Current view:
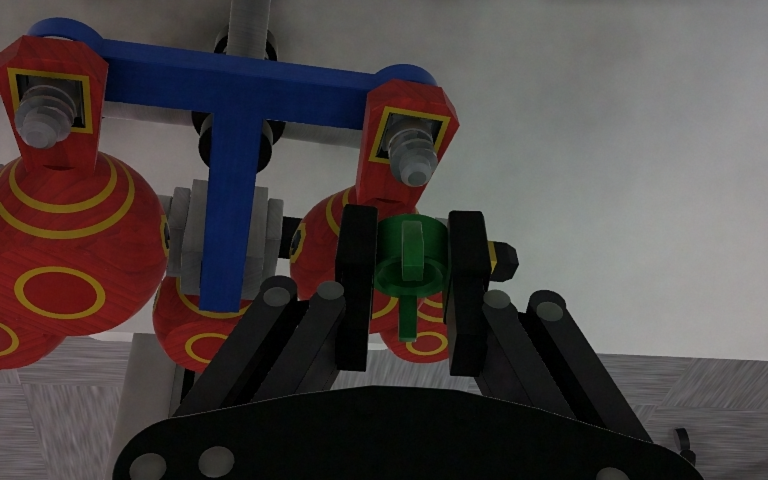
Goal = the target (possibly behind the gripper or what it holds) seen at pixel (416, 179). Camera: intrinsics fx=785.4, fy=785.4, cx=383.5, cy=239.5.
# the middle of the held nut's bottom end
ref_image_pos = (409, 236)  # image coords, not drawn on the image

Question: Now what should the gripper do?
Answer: Swing the held nut's back end 6° right and 10° to the near side, pivoting on its leading end. Shift the held nut 3.1 mm right and 6.8 mm to the near side. Then slide it straight on.
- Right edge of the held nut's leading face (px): (450, 234)
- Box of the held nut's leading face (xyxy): [369, 211, 450, 258]
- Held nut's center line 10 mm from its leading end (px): (409, 274)
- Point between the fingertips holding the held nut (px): (410, 242)
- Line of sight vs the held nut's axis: 55°
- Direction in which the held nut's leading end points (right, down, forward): [0.02, -0.82, 0.57]
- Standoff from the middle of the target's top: 10.7 mm
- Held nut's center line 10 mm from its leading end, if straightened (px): (413, 269)
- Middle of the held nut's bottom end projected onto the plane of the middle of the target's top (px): (405, 203)
